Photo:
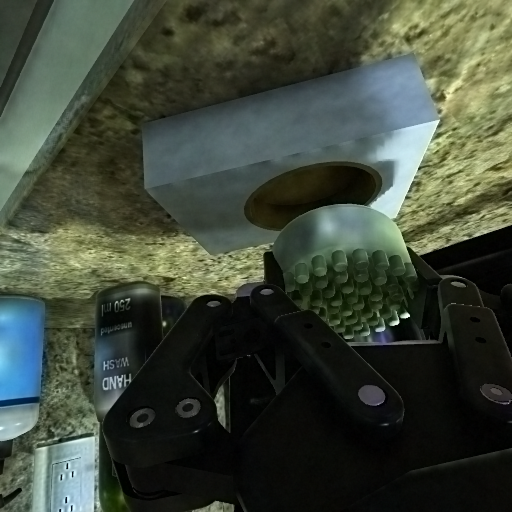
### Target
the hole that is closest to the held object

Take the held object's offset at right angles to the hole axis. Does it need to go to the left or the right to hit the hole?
left
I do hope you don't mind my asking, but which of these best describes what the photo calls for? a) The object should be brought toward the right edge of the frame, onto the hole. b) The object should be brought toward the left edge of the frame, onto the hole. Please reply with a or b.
b
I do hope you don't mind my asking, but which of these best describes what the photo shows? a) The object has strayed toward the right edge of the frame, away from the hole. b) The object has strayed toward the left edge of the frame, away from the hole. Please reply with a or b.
a
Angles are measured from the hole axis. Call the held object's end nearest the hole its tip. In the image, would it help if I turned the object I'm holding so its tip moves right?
No
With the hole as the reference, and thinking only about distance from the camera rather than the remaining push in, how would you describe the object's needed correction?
Closer to the camera
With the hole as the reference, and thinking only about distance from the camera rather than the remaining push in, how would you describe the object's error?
Further from the camera than the target
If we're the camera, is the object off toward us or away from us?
away from us
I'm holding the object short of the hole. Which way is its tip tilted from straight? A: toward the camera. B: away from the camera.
B
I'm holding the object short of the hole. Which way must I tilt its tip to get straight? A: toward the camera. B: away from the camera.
A
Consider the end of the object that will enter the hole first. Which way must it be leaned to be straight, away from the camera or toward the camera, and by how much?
Toward the camera, 20°
